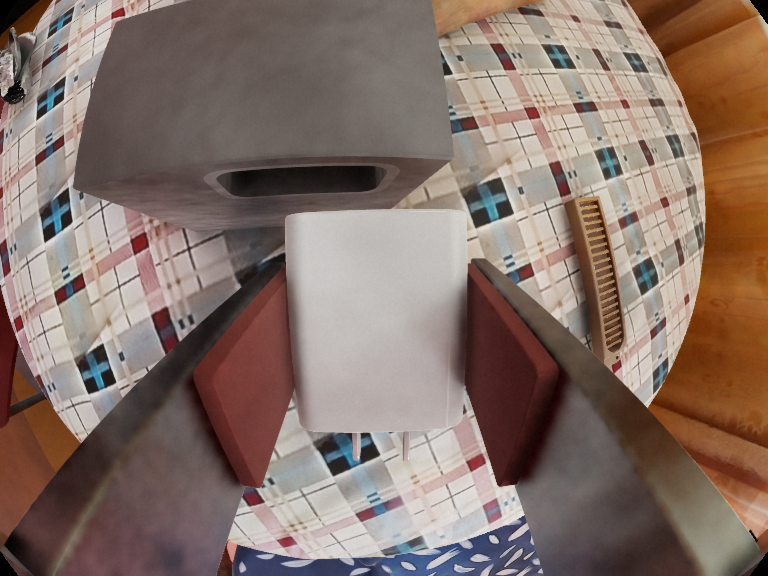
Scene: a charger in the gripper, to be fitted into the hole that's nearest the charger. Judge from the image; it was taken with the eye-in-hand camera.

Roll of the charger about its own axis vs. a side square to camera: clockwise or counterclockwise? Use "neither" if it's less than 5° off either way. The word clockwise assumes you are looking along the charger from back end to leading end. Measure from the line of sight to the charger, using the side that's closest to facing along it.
neither

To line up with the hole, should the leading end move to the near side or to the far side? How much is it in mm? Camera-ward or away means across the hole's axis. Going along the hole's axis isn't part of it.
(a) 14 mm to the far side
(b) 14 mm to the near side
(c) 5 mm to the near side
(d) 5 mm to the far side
d

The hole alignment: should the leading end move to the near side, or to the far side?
far side

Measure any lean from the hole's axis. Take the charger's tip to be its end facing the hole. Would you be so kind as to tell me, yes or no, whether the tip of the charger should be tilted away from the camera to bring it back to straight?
Yes

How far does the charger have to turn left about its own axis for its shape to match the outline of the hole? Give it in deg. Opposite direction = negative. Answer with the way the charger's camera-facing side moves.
-11

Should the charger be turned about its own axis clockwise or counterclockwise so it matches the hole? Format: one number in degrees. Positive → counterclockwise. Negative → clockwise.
-11

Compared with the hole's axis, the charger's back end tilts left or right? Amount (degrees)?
left, 1°

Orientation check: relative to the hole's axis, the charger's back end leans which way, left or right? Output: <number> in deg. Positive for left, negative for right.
1

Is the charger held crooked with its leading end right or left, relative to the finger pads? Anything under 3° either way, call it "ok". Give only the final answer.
ok

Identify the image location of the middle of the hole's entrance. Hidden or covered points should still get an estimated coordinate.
(302, 182)

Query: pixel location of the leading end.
(375, 215)

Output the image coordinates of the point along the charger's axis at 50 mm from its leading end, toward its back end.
(381, 425)

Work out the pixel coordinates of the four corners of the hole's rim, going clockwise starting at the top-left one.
(209, 174), (392, 166), (373, 192), (235, 198)

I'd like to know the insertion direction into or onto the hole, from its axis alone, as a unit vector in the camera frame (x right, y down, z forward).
[-0.05, -1.00, -0.06]

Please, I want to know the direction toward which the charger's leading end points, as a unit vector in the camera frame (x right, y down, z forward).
[-0.02, -1.00, -0.10]

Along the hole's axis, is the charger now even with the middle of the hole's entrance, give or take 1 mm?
no

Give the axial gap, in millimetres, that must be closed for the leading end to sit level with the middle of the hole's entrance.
10 mm

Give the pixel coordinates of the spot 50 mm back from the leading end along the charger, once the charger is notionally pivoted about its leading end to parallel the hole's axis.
(386, 428)

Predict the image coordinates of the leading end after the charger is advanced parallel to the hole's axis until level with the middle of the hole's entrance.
(373, 172)
